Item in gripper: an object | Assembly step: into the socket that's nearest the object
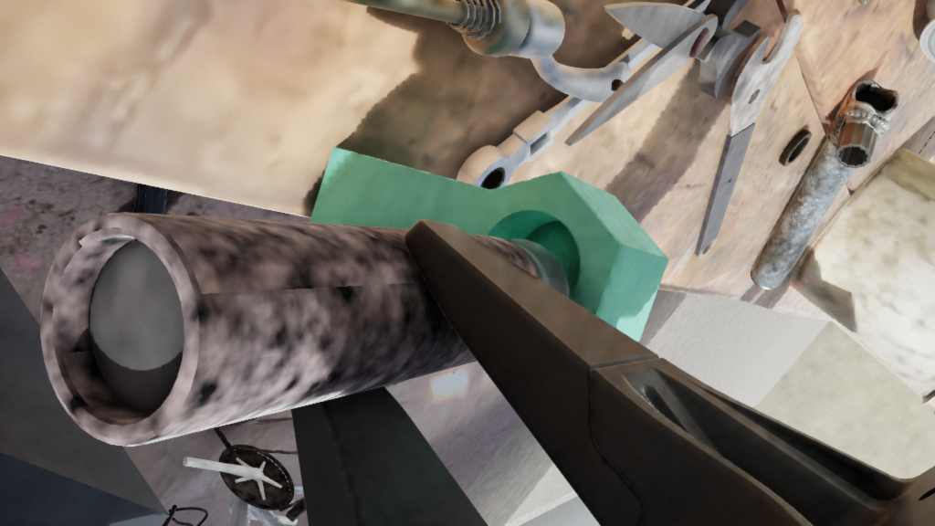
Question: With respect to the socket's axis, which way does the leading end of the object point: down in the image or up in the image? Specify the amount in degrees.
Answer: Up, 4 deg

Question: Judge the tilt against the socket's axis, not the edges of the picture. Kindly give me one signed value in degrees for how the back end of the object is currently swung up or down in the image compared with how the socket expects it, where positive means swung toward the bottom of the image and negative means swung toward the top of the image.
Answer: +4°

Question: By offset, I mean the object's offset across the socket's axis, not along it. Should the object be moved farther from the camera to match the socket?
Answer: Yes

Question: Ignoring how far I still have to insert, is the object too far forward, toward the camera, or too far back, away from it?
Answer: It's too far forward.

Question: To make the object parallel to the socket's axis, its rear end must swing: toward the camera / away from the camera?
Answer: Away

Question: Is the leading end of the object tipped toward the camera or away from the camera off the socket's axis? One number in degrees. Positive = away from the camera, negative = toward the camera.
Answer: 2
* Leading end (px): (520, 292)
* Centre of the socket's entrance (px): (527, 264)
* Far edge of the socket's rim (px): (478, 258)
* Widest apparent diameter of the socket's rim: 110 px
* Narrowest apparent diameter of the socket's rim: 101 px
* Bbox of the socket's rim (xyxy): [478, 210, 580, 319]
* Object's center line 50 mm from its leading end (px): (388, 302)
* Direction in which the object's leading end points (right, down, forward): [0.46, 0.00, 0.89]
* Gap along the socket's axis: 3.6 mm
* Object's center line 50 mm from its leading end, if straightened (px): (383, 278)
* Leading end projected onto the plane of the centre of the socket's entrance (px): (527, 293)
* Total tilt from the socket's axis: 4 deg
